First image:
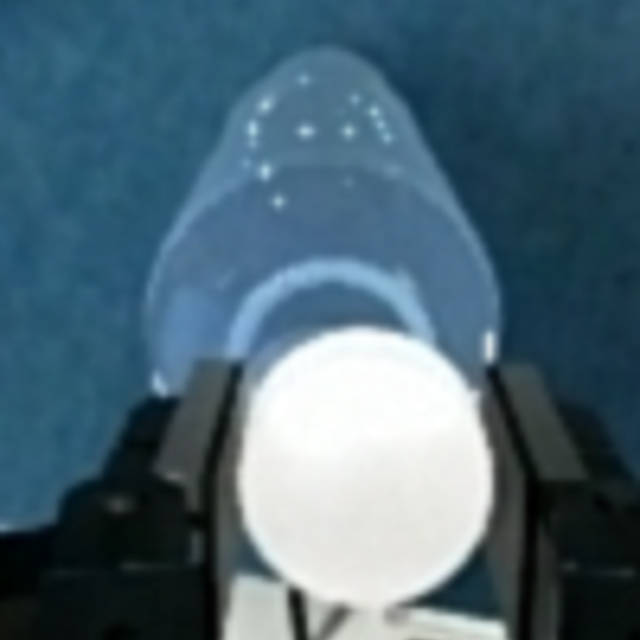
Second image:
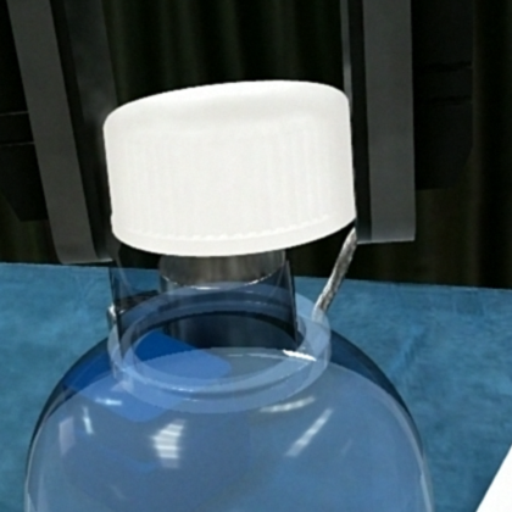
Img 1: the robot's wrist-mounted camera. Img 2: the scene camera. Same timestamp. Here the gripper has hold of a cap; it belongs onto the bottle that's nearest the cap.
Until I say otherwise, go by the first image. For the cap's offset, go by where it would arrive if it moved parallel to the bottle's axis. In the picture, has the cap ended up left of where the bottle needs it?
No

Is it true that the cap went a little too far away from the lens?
Yes

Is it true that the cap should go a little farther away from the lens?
No

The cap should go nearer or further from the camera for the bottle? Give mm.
Nearer, 4.4 mm.

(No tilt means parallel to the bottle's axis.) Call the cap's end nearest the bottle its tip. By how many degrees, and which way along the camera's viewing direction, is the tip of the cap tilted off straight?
6° away from the camera

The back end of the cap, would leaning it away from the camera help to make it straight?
Yes

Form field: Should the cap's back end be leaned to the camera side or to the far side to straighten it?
The back end should be leaned 6° to the far side.
